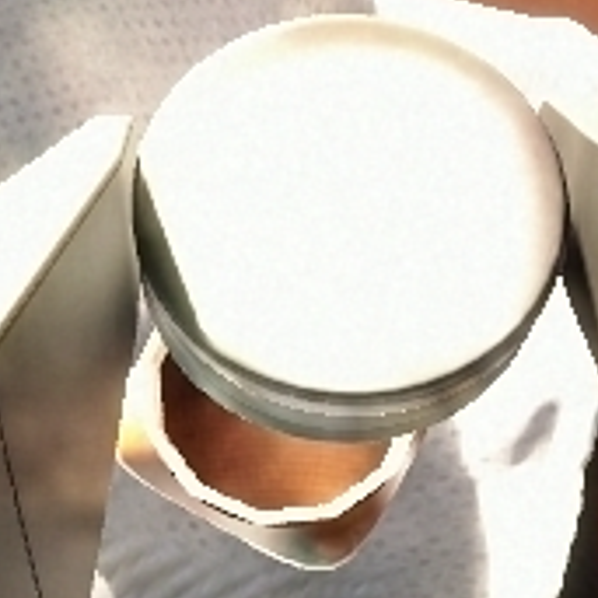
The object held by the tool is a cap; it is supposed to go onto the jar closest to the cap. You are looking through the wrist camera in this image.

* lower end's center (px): (344, 246)
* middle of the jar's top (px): (283, 382)
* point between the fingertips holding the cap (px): (320, 158)
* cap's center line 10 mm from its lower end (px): (351, 202)
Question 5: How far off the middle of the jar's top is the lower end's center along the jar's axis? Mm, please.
Hard to tell when looking along the axis: about 23 to 37 mm. A look from the side would help.
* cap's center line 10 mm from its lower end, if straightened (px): (349, 222)
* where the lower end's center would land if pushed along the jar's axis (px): (332, 296)
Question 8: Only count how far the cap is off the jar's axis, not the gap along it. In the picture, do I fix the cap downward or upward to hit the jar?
Fix it downward in the picture.
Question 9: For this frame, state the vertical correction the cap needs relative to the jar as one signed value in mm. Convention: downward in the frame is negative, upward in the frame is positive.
-11 mm
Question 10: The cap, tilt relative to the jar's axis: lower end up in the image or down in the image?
down
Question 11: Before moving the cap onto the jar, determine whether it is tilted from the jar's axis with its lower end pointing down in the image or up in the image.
down
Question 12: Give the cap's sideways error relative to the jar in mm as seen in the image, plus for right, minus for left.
+6 mm
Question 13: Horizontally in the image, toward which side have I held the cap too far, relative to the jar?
The right.
